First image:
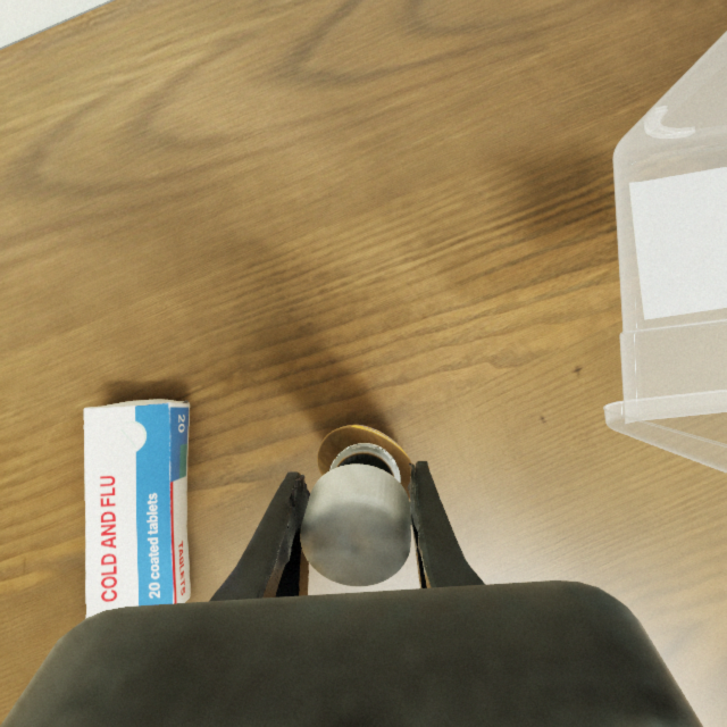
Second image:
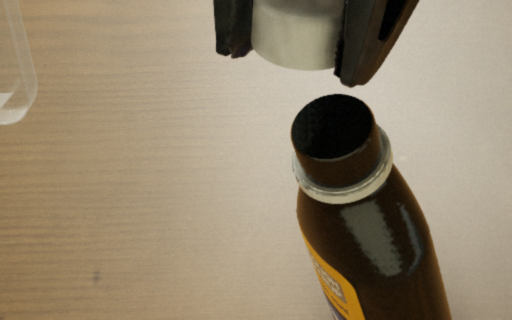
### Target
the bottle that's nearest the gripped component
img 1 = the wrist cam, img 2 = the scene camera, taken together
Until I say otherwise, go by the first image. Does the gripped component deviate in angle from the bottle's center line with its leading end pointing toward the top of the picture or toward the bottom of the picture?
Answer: up

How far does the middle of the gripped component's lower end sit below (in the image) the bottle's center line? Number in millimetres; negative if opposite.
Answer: 0.3

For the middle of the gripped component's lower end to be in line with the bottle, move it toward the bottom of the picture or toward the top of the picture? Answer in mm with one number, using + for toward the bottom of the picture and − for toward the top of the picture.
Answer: -0.3

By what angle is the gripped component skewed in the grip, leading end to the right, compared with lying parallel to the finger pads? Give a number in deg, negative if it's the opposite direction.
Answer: 2

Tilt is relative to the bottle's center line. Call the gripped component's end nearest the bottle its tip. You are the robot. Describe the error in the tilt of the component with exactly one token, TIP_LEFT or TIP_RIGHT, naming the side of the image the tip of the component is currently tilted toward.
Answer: TIP_RIGHT

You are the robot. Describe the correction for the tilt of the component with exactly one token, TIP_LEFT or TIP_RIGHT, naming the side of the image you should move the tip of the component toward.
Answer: TIP_LEFT
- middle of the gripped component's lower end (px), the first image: [359, 508]
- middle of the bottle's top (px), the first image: [363, 486]
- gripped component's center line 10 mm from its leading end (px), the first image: [356, 530]
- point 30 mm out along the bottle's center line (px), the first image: [359, 502]
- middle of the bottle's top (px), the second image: [332, 126]
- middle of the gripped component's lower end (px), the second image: [306, 42]
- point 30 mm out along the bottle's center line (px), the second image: [311, 61]
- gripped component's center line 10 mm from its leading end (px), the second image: [307, 11]
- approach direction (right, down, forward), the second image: [0.22, 0.59, 0.78]
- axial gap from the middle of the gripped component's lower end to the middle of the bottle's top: 37.6 mm
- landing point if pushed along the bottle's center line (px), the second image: [332, 125]
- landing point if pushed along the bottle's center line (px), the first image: [363, 486]

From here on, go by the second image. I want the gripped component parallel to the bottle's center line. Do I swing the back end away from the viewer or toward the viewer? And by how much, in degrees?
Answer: 16° toward

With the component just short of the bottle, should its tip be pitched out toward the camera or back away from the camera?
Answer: Back away from the camera
